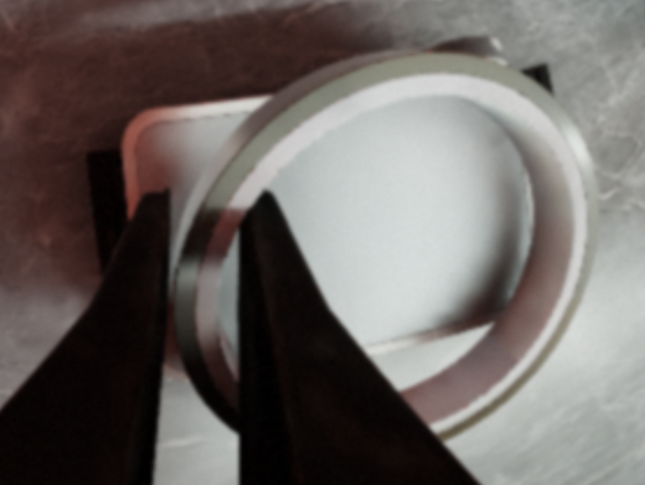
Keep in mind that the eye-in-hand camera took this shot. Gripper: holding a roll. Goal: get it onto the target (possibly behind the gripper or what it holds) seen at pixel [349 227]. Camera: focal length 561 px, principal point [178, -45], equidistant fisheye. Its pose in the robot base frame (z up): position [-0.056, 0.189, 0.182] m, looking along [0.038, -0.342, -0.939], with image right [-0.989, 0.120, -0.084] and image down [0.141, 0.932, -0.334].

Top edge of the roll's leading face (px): [395, 50]
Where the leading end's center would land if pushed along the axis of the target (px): [373, 250]
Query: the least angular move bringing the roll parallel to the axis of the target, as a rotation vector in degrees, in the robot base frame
[12, 4, 0]
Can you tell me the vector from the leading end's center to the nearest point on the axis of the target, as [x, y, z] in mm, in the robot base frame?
[5.1, -6.7, 0.0]
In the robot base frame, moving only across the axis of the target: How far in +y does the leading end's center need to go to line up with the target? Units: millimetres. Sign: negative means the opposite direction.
-6.7
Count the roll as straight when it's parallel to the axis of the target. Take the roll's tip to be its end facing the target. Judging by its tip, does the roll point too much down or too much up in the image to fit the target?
up
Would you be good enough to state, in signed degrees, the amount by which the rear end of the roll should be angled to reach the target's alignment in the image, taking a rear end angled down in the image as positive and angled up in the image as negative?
-11.2°
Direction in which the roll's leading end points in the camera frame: [0.00, 0.15, 0.99]
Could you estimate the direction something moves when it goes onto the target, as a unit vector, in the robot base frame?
[0.00, 0.00, -1.00]
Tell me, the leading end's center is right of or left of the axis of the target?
Right
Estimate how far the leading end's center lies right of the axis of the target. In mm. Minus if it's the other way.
+5.9
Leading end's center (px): [387, 259]
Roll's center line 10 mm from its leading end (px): [405, 276]
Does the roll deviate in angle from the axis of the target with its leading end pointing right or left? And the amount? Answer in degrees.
4.9° left
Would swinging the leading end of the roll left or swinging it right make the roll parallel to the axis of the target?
Right
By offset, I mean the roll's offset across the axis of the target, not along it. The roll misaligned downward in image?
Yes
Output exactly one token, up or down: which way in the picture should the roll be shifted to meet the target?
up
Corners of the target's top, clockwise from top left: [116, 110], [515, 48], [547, 305], [146, 385]
